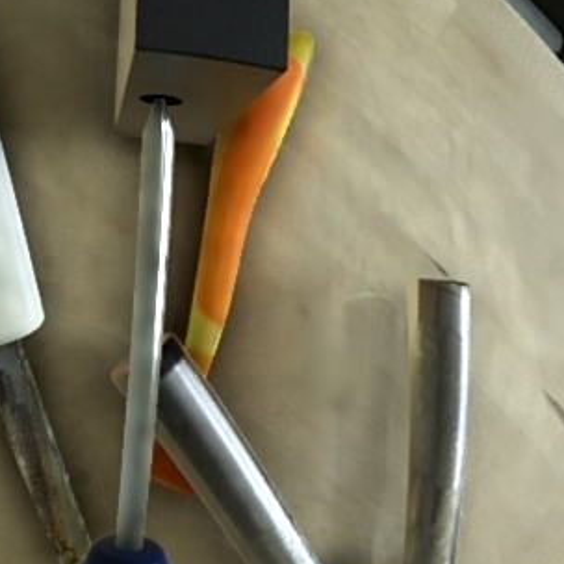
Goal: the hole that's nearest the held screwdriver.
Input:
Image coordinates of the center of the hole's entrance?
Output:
[161, 100]

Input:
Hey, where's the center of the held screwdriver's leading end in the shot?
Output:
[159, 99]

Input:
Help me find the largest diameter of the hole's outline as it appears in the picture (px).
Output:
44

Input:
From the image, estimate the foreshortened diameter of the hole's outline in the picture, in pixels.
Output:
11

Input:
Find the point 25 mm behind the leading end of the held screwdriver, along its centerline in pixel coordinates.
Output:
[155, 212]

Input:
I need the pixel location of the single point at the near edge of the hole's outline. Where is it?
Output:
[161, 94]

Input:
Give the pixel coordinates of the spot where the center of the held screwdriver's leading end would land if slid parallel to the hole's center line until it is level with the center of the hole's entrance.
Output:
[160, 88]

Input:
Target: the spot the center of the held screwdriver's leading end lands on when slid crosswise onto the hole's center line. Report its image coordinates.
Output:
[160, 110]

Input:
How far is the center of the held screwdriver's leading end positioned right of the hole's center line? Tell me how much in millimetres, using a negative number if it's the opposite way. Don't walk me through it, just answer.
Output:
-0.3

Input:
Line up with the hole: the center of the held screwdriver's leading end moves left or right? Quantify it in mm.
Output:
0.3 mm right

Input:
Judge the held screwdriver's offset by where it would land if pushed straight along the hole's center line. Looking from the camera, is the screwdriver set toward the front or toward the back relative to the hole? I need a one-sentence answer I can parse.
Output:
It is set toward the front.

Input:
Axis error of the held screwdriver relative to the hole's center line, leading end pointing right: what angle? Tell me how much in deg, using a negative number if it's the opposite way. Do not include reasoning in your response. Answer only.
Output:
-1

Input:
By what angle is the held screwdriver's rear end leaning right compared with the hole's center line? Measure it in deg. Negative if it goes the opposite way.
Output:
1
